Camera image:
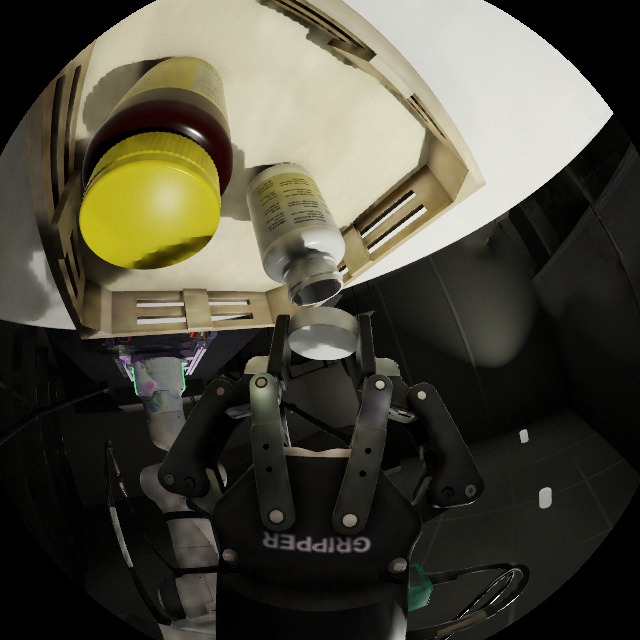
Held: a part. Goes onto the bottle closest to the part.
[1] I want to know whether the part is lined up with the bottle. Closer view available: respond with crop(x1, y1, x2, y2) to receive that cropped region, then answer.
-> crop(230, 260, 390, 420)
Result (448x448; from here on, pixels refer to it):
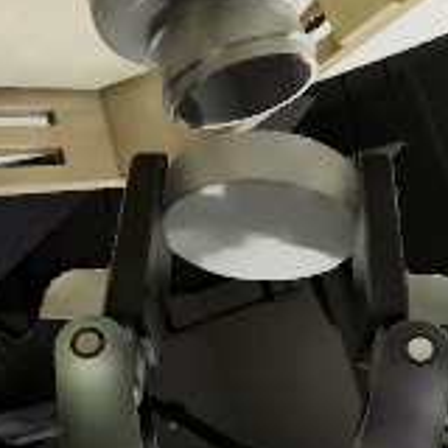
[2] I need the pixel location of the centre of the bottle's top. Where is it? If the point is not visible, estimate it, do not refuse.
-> (245, 94)
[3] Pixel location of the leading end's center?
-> (262, 190)
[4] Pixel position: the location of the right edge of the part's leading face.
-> (361, 183)
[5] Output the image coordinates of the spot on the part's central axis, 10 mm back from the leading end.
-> (260, 232)
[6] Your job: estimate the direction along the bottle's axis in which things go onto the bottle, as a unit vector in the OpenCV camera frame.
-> [-0.31, -0.91, 0.28]
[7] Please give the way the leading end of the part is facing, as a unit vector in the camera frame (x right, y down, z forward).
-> [0.06, -0.82, 0.57]
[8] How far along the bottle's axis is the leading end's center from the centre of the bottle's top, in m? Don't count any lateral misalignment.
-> 0.0238 m
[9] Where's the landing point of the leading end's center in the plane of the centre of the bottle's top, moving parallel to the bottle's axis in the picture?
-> (227, 89)
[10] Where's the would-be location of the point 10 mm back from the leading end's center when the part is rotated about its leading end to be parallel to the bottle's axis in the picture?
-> (278, 235)
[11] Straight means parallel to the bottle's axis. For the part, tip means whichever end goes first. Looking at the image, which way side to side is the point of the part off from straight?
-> Right
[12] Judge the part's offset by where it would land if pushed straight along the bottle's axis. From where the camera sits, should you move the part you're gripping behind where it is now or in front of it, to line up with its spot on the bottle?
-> Behind
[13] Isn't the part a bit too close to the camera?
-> Yes
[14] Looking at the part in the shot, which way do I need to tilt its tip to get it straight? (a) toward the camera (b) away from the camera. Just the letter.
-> a
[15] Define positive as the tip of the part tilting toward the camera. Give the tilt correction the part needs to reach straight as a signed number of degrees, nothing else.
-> 21.2
